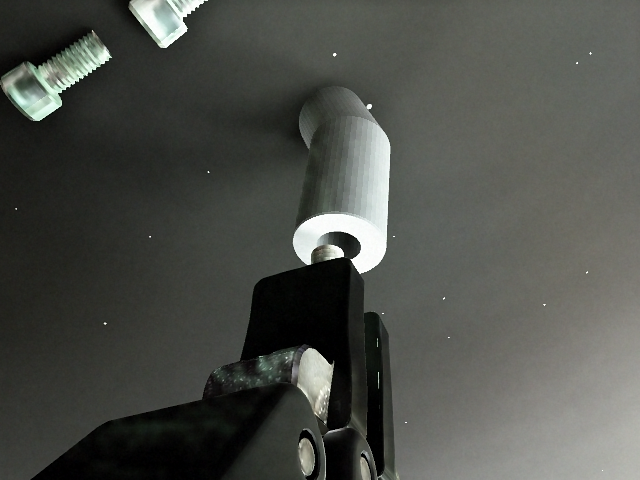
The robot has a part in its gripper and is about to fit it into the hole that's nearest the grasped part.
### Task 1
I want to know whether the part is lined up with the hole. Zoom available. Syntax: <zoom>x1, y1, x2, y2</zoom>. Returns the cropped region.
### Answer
<zoom>250, 190, 380, 320</zoom>
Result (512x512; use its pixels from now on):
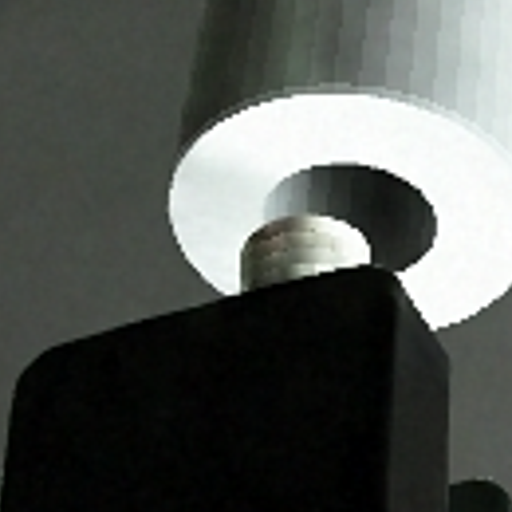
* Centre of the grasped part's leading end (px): (305, 260)
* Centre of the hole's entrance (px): (349, 222)
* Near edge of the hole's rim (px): (357, 162)
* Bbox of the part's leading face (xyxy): [239, 214, 370, 303]
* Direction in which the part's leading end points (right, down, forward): [0.00, -0.72, 0.70]
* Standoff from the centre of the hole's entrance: 5.0 mm
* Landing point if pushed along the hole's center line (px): (313, 196)
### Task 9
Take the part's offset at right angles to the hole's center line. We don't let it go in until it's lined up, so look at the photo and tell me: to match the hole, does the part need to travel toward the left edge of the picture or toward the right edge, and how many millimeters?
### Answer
Toward the right edge, 2.3 mm
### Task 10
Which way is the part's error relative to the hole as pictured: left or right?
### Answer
Left
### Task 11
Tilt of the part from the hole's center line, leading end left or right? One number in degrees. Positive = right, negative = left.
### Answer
-6
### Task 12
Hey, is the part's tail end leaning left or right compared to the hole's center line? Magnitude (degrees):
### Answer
Right, 6 degrees
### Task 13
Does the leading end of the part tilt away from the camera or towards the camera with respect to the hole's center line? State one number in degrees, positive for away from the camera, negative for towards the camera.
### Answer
+2
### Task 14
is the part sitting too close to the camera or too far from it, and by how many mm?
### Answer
too close to the camera, 2.0 mm
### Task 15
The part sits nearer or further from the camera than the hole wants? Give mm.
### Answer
Nearer, 2.0 mm.
